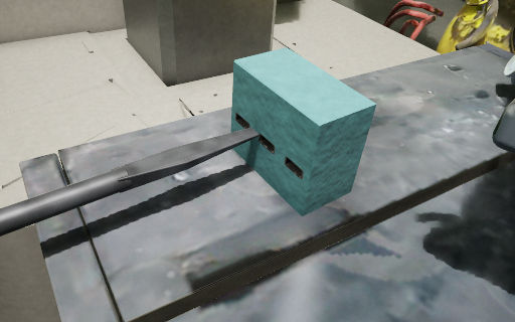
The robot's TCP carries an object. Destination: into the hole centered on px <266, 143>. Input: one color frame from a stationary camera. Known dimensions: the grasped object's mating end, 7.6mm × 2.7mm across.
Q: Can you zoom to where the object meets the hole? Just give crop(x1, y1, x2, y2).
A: crop(180, 80, 290, 190)
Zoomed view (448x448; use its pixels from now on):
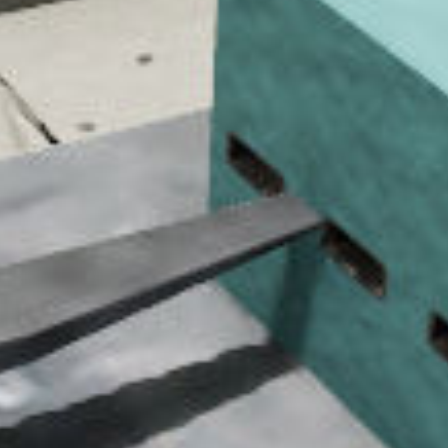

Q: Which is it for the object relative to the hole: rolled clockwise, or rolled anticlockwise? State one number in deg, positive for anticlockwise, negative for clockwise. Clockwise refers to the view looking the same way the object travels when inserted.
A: -1.3

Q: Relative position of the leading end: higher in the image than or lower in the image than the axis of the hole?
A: higher

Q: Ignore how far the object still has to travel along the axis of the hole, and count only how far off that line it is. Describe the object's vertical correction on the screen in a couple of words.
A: Move it down

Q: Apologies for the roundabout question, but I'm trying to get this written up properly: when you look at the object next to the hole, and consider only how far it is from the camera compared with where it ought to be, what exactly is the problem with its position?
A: It's too far from the camera

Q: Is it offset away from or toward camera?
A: Away

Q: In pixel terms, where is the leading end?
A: (307, 209)

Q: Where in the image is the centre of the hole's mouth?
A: (353, 258)

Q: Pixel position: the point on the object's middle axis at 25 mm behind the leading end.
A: (58, 297)

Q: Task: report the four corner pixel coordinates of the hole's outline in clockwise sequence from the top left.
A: (327, 217), (384, 267), (380, 299), (324, 248)

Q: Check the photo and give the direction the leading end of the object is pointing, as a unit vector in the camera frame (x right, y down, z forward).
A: [0.81, -0.32, 0.50]

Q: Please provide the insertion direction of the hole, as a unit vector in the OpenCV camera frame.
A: [0.81, -0.32, 0.49]

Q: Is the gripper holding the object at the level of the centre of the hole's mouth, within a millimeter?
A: yes

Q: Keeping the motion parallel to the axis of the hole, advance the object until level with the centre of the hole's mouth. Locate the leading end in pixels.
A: (313, 206)

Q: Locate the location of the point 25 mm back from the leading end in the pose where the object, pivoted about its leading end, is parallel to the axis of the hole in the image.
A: (57, 297)

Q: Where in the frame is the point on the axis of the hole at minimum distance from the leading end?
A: (347, 260)
